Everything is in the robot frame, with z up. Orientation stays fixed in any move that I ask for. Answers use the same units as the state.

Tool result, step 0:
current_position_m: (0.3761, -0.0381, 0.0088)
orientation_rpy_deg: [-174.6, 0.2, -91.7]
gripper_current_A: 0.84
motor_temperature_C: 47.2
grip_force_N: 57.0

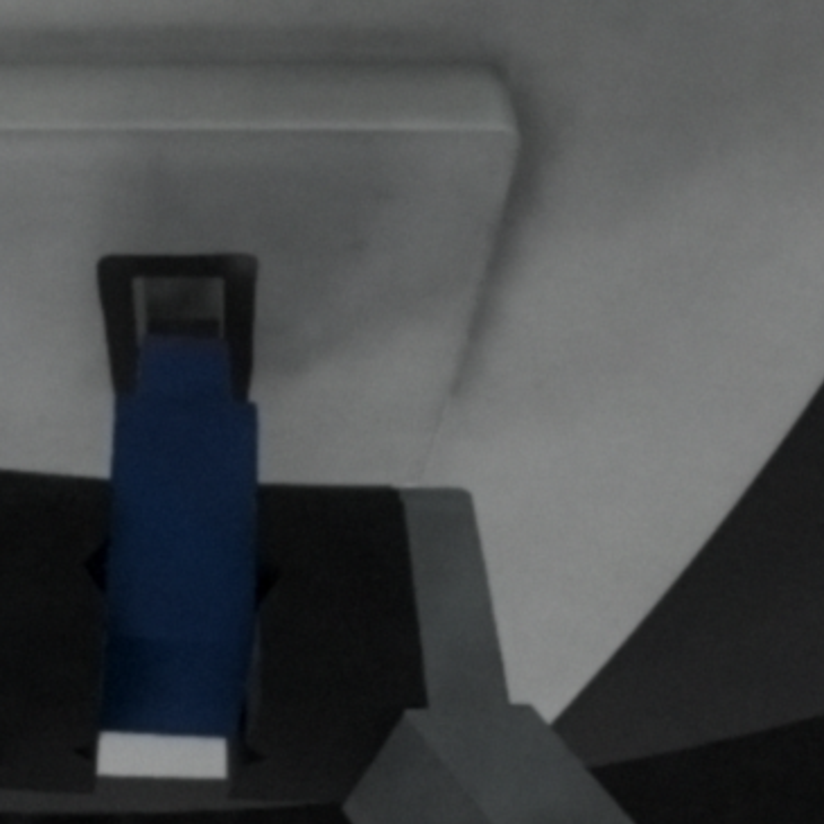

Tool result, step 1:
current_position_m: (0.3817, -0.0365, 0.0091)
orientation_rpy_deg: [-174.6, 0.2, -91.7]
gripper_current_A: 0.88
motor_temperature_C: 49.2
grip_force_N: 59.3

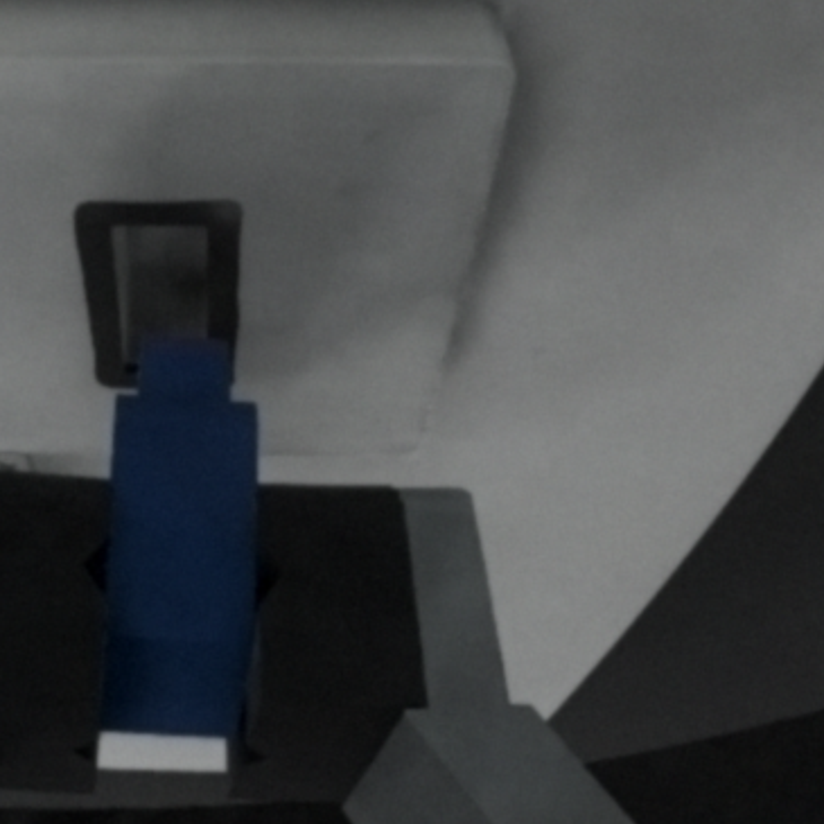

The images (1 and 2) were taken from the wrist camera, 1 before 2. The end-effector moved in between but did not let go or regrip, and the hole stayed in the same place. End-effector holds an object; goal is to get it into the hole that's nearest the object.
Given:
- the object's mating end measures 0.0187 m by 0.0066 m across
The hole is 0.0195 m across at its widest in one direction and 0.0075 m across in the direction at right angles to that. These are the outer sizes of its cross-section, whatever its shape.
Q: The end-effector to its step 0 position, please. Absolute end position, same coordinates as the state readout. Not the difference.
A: (0.3761, -0.0381, 0.0088)
